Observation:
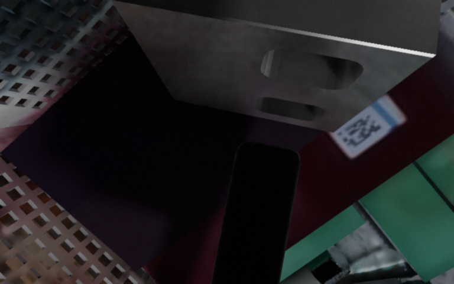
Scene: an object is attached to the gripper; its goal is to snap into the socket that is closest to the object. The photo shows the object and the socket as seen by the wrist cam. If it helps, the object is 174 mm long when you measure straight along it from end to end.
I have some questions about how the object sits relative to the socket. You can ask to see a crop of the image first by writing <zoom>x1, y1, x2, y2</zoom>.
<zoom>170, 40, 410, 280</zoom>
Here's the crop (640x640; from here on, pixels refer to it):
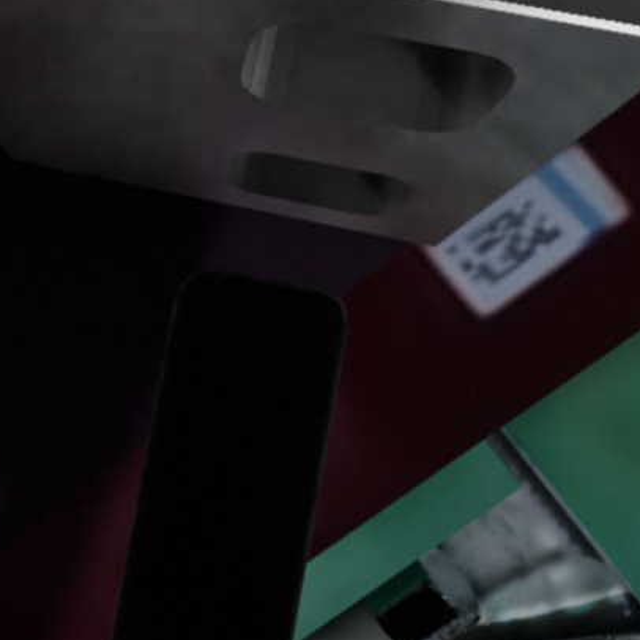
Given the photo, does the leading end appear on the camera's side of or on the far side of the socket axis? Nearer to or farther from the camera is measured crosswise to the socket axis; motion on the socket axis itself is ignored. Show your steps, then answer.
Leading end at (263, 282), socket at (314, 185)
Gap along the axis ≈ 13.7 mm
Pushed straight in, it lands at (282, 191)
Its miss has a component of 11.8 px away from the camera
Scale that way ≈ 2.35 px/mm
Offset = 11.8 / 2.35 = 5.0 mm
=> far side
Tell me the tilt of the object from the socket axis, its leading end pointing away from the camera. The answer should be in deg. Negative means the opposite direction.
0
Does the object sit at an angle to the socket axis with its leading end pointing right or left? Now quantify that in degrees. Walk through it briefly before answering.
Leading end at (263, 282)
30 mm back along its center line: (224, 498)
If it were straight, that would be at (220, 497)
The difference has a component of 3.9 px right
At about 7.54 px/mm, that's 3.9 / 7.54 = 0.5 mm
Its rear end leans asin(0.5 / 30) = 1° that way, so its leading end points left
=> left, 1 degree
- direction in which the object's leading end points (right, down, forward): [0.21, -0.96, 0.19]
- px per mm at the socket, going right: 7.4
